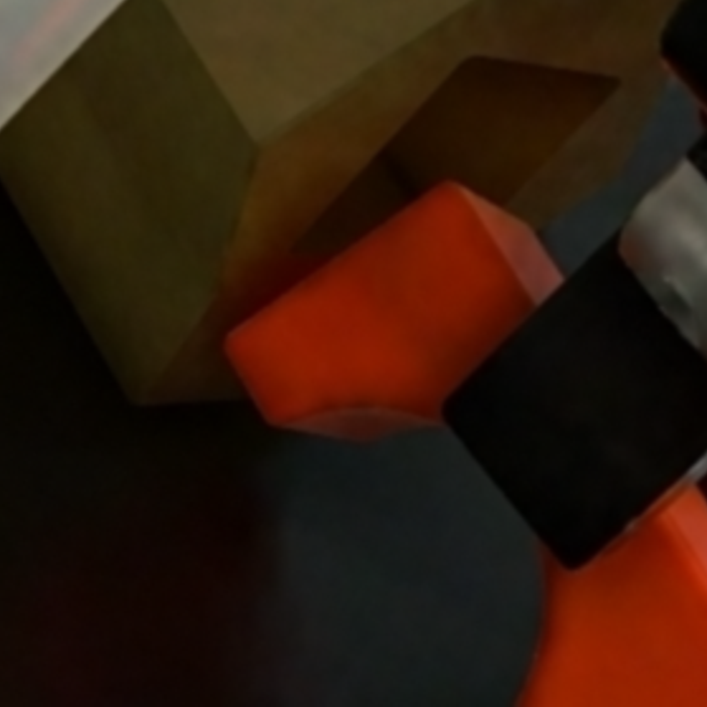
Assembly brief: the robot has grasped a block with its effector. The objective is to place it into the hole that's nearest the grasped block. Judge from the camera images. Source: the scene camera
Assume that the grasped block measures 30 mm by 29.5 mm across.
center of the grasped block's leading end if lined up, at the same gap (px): [479, 192]
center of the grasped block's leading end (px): [378, 276]

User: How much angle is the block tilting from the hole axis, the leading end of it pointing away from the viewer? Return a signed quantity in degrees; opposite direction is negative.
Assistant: -6

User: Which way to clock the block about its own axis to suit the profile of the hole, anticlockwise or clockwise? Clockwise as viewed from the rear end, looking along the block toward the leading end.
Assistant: anticlockwise
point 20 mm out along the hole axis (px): [559, 307]
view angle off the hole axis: 65°
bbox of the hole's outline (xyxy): [284, 53, 627, 258]

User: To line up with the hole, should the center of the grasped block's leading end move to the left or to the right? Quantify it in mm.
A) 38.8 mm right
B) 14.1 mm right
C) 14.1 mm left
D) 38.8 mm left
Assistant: B

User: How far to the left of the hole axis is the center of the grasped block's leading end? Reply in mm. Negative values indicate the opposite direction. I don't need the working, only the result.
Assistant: 14.1

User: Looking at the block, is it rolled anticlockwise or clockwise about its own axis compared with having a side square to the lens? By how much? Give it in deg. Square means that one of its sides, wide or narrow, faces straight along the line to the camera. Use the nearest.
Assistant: 12° anticlockwise
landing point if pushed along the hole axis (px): [359, 247]
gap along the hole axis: 4.1 mm

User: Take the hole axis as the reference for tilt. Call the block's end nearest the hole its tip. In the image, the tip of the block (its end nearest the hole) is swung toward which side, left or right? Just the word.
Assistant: right

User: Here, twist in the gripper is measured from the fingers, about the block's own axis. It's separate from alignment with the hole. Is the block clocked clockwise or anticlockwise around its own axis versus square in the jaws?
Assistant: clockwise
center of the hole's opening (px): [460, 164]
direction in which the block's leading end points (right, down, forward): [-0.52, -0.81, 0.29]
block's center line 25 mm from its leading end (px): [497, 469]

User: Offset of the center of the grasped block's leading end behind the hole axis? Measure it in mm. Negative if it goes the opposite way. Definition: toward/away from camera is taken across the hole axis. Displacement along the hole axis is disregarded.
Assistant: 3.3

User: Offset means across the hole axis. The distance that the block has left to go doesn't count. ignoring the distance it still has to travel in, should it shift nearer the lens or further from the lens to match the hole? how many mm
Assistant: nearer the lens, 3.3 mm
